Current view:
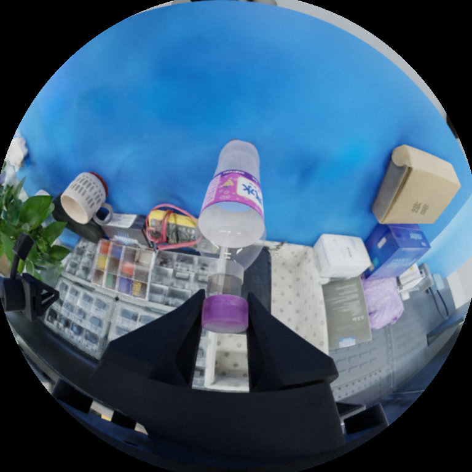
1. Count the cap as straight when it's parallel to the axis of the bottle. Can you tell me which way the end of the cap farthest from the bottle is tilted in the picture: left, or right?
Right
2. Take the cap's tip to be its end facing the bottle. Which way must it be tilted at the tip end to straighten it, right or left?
right
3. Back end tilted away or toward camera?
toward
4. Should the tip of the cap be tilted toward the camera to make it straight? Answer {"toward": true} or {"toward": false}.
{"toward": true}
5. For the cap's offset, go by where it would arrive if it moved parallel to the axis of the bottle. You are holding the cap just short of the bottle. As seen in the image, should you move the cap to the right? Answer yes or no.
No
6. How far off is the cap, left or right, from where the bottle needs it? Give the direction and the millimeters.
1.9 mm right
